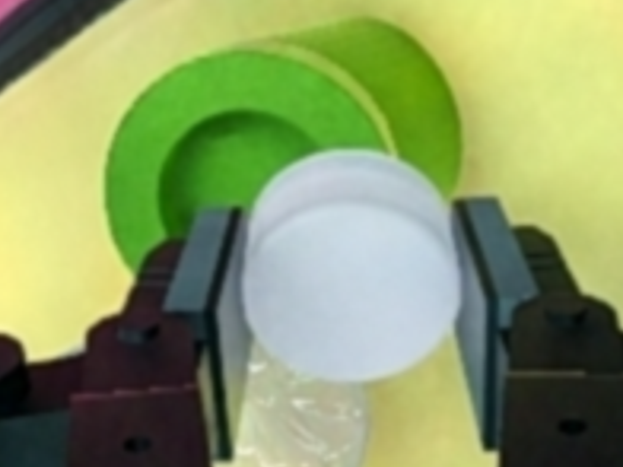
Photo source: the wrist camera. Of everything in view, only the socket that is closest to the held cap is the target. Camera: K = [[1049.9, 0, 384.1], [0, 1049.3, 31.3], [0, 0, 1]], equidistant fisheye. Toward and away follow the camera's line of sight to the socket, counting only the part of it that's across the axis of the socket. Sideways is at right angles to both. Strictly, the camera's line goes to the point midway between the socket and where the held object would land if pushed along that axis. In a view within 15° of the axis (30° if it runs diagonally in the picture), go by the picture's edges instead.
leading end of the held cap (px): (349, 239)
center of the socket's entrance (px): (247, 200)
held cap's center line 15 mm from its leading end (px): (351, 293)
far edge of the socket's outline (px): (213, 279)
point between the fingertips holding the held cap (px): (350, 279)
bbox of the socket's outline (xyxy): [157, 109, 339, 287]
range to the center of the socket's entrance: 19.2 cm
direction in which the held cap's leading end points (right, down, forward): [-0.05, -0.34, 0.94]
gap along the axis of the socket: 25.3 mm
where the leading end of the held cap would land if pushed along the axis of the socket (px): (358, 200)
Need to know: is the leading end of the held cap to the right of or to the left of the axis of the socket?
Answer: right
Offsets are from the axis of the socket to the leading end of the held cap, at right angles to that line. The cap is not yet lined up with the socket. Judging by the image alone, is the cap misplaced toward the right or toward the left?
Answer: Toward the right
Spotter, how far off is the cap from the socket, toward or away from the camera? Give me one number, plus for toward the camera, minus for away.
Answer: +8.5 mm
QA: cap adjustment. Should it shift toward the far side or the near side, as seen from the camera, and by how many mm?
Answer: Far side, 8.5 mm
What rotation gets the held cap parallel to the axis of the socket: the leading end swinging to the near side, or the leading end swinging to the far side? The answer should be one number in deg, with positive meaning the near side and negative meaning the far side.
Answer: -12.3
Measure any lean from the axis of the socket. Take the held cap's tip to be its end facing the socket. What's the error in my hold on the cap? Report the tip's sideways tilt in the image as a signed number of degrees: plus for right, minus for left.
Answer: -10.1°
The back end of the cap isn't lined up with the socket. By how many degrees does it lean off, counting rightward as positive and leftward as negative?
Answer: +10.1°
